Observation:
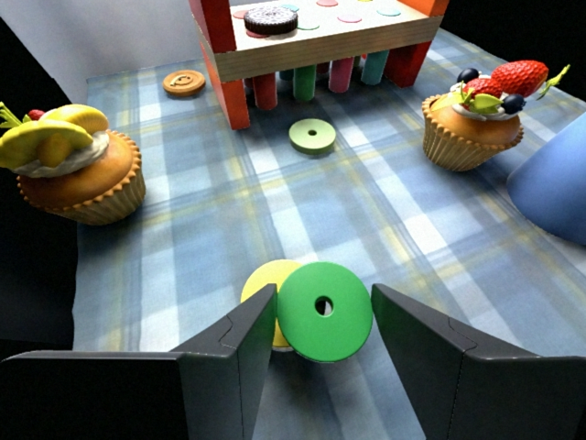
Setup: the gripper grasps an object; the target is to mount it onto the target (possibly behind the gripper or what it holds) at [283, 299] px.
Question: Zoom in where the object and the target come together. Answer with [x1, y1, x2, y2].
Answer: [180, 150, 470, 440]
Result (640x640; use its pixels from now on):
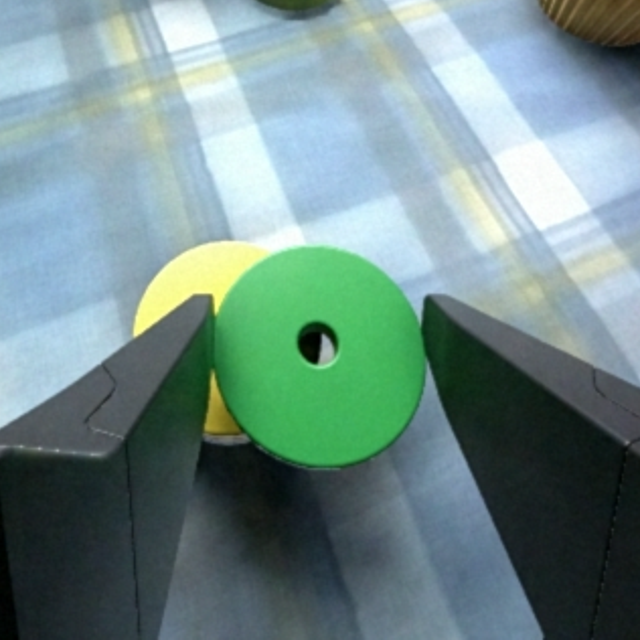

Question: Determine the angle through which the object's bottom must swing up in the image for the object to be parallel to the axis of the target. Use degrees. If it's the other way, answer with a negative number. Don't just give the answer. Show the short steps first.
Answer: Bottom at x=314, y=352
10 mm back along its center line: x=319, y=341
If it were straight, that would be at x=320, y=340
The difference has a component of 0.3 px down in the image
At about 5.26 px/mm, that's 0.3 / 5.26 = 0.1 mm
Its rear end leans asin(0.1 / 10) = 1° that way, so its bottom points up in the image
Answer: -1

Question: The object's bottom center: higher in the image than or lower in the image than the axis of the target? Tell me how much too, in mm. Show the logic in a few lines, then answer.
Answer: Bottom at x=314, y=352, target at x=228, y=328
Gap along the axis ≈ 5.4 mm
Pushed straight on, it lands at x=311, y=357
Its miss has a component of 28.7 px down in the image
Scale that way ≈ 4.61 px/mm
Offset = 28.7 / 4.61 = 6.2 mm
Answer: 6.2 mm lower

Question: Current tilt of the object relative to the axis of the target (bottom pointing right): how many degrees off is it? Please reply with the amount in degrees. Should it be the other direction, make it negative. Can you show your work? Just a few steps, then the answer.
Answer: Bottom at x=314, y=352
10 mm back along its center line: x=319, y=341
If it were straight, that would be at x=320, y=340
The difference has a component of 1.2 px left
At about 5.07 px/mm, that's 1.2 / 5.07 = 0.2 mm
Its rear end leans asin(0.2 / 10) = 1° that way, so its bottom points right
Answer: 1
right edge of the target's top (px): x=323, y=329
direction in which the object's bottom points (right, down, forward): [0.02, 0.54, 0.84]
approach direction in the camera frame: [-0.01, 0.54, 0.84]
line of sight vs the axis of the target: 15°
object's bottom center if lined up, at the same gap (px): x=227, y=322
